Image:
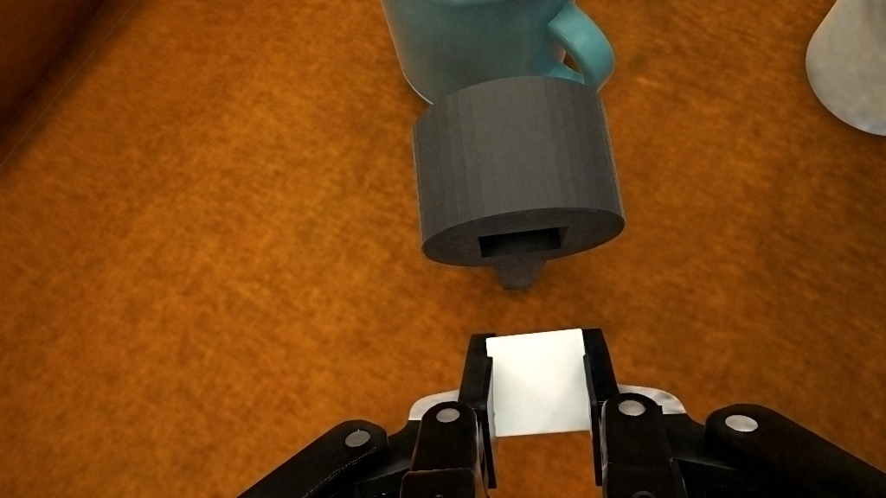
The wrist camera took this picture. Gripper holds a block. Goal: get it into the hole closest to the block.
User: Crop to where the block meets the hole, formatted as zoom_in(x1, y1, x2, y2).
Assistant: zoom_in(360, 120, 680, 440)
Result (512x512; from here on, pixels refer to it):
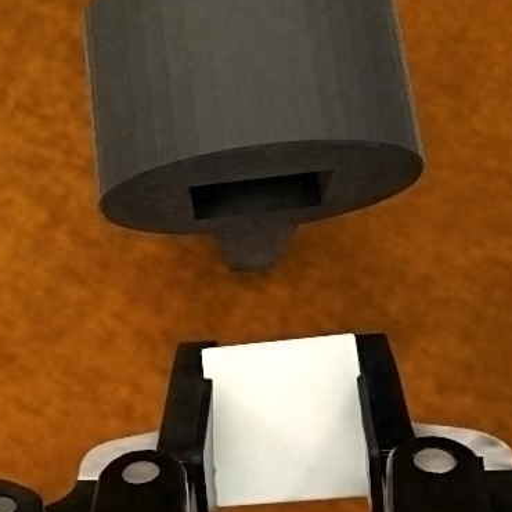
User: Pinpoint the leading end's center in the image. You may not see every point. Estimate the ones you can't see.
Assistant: (280, 348)
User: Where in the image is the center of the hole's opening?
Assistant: (259, 196)
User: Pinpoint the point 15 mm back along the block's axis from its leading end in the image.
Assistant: (291, 438)
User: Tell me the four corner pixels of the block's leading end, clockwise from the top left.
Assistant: (200, 348), (354, 332), (350, 347), (218, 360)
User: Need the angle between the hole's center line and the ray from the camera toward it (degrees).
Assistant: 75.6°
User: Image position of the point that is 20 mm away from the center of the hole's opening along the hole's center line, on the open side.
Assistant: (273, 305)
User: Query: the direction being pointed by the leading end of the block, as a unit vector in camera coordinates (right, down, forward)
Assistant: [-0.08, -0.96, 0.26]
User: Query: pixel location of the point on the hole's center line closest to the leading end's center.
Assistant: (279, 349)
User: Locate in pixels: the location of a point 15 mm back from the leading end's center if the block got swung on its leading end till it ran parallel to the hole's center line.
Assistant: (292, 438)
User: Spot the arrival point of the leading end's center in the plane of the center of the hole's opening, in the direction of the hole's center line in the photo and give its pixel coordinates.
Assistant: (259, 191)
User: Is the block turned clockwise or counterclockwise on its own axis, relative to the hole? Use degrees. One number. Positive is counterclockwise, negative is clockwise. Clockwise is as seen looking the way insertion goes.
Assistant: 5.3
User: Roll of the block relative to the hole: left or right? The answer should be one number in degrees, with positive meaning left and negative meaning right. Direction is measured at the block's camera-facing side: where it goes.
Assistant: 5.3
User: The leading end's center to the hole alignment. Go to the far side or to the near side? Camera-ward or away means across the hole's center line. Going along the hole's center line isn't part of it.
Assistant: far side
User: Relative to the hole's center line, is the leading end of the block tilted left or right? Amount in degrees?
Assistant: right, 0.7°
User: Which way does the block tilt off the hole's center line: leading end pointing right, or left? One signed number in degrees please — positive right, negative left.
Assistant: 0.7
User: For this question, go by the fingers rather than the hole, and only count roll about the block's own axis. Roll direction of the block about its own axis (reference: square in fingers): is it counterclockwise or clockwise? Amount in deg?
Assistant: counterclockwise, 0.4°
